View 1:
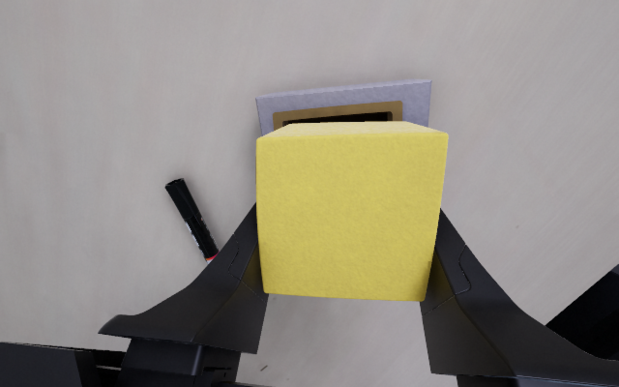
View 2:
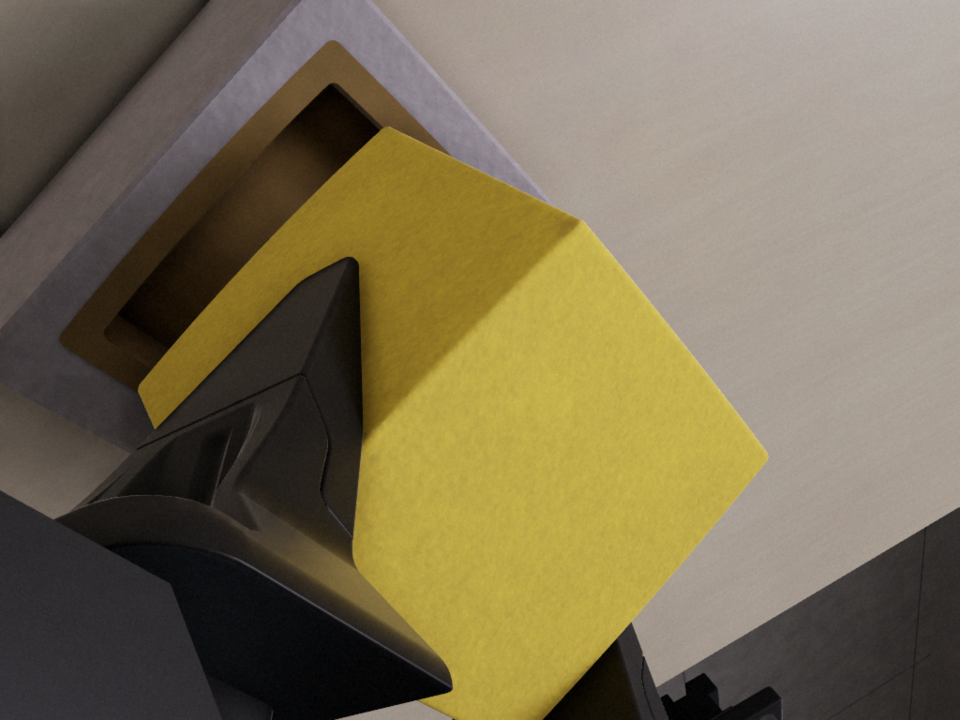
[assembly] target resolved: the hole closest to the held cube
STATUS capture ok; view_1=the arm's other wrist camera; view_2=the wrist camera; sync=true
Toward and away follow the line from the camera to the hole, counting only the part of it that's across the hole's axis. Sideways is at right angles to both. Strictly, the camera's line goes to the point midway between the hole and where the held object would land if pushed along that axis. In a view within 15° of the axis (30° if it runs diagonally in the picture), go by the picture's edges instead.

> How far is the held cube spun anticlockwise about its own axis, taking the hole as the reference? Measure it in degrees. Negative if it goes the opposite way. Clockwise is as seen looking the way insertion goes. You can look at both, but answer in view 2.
-3

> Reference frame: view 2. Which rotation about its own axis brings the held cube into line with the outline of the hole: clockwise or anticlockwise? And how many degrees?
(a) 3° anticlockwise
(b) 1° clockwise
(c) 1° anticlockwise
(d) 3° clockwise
a

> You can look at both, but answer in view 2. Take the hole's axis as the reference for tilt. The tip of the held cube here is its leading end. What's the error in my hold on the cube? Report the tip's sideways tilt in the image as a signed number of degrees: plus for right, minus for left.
-5°

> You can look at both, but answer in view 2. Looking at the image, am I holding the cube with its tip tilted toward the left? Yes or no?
Yes

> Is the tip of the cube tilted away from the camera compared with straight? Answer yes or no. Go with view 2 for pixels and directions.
yes

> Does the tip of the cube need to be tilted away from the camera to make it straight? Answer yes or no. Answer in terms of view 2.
no

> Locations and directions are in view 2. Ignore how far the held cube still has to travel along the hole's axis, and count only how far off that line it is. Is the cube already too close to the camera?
No

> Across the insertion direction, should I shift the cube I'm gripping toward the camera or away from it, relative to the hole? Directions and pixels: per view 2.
I should shift it toward the camera.
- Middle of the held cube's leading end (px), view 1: (344, 179)
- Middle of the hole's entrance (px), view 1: (337, 168)
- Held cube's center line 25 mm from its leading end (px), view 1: (344, 194)
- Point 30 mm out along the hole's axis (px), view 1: (337, 187)
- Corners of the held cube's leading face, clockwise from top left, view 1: (285, 123), (409, 120), (398, 231), (291, 227)
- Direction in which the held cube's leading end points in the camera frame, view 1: [0.13, -0.33, 0.94]
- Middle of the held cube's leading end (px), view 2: (375, 356)
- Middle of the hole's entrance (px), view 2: (336, 304)
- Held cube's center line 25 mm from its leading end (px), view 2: (434, 414)
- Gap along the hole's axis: 17 mm
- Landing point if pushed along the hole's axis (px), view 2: (347, 318)
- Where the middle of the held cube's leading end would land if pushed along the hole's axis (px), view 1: (344, 169)
